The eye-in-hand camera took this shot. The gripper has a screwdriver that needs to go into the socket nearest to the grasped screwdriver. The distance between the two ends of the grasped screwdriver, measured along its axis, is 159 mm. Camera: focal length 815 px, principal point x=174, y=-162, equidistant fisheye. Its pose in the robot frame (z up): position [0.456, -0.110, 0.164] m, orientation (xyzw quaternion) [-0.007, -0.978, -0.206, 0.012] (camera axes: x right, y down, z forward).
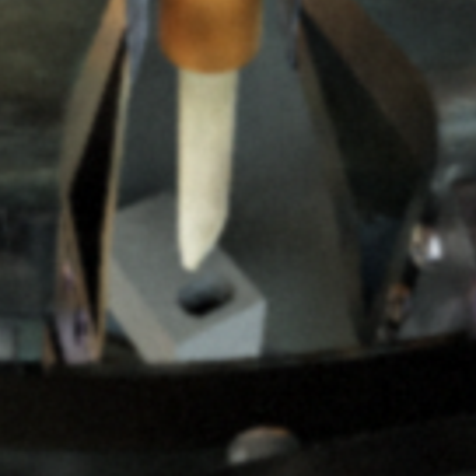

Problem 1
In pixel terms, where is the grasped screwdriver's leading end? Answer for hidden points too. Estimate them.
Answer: x=200, y=252
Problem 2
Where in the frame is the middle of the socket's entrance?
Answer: x=206, y=294
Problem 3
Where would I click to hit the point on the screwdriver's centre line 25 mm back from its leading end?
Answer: x=203, y=196
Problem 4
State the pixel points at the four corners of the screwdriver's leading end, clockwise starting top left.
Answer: x=206, y=233, x=218, y=238, x=194, y=272, x=182, y=266
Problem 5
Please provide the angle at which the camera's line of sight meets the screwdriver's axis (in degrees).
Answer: 32
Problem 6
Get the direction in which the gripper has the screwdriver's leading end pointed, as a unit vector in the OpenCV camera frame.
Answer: [0.00, 0.88, 0.48]
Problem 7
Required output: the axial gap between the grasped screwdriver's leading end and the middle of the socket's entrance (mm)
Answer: 10.8
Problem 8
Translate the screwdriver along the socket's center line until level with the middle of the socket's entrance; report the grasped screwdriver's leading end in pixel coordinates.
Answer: x=200, y=276
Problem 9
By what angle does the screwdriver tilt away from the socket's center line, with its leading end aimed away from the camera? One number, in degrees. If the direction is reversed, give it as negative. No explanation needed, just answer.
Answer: 5
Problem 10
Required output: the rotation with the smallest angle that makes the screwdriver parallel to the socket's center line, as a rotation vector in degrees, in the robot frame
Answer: [5, 0, 0]
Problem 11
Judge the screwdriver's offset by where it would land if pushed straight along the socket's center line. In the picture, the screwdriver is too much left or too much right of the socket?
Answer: Too much left
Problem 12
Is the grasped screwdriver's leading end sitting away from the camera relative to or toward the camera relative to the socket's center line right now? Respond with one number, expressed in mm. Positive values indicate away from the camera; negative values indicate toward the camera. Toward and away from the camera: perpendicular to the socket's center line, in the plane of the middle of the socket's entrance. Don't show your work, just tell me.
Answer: 6.2
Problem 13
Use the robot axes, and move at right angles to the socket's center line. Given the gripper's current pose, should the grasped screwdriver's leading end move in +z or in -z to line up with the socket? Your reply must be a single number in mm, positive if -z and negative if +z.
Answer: -6.3
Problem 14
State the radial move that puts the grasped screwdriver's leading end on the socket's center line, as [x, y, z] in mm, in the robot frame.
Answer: [-1.2, 0.0, 6.3]
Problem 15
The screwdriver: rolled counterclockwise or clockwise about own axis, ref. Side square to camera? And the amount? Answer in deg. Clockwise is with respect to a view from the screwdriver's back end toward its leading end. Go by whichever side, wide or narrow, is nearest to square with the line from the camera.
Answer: 28° clockwise
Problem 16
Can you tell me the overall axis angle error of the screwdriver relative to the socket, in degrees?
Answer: 5
